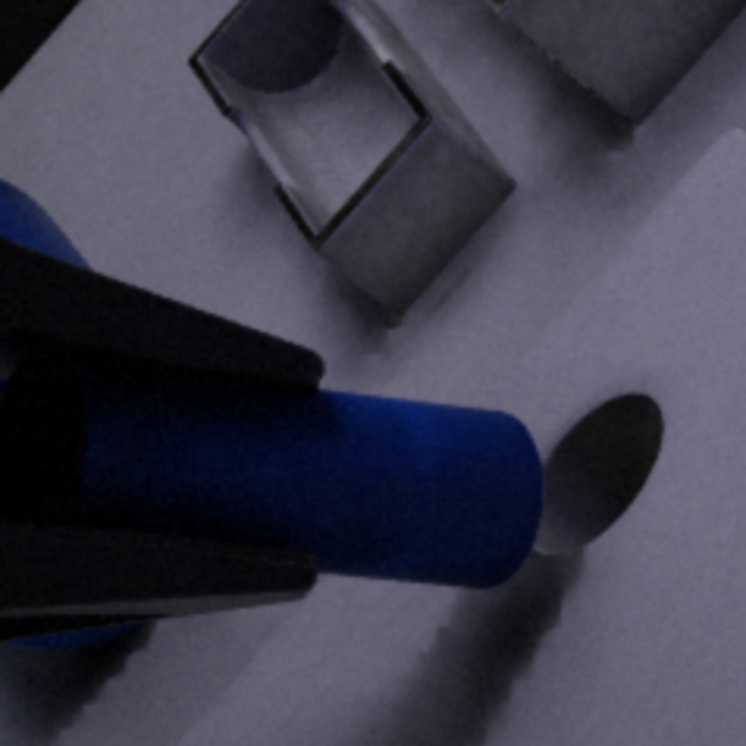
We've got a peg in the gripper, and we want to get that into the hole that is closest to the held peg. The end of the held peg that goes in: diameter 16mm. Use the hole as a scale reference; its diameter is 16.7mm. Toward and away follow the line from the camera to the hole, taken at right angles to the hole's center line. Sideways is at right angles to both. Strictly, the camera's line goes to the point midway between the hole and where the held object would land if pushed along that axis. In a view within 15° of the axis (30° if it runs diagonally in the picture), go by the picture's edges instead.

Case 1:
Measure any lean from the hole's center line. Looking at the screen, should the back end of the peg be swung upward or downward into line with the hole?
upward
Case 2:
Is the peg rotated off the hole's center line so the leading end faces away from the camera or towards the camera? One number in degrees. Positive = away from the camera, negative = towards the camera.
12
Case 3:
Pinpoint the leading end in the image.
(493, 500)
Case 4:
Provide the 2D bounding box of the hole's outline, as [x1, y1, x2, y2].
[524, 394, 660, 552]
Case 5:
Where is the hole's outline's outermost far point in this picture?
(555, 445)
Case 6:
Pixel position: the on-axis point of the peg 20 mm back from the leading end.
(309, 480)
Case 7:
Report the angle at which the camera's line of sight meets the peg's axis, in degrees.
54
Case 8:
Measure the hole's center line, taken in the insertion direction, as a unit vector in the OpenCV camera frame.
[0.68, 0.53, 0.50]
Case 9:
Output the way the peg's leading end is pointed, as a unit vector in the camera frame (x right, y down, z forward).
[0.79, 0.09, 0.61]
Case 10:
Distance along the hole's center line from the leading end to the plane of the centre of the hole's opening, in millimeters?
7.2 mm
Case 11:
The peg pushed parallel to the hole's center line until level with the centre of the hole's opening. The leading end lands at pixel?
(549, 542)
